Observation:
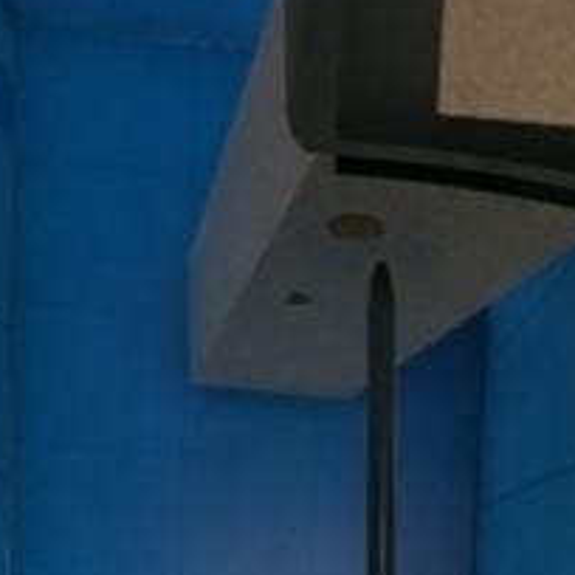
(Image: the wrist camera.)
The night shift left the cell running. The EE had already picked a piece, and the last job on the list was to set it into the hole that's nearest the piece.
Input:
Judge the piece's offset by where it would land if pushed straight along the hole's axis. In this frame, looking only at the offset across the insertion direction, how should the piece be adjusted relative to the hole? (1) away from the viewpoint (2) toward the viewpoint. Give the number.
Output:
2
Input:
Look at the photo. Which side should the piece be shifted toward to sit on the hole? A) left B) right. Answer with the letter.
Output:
A
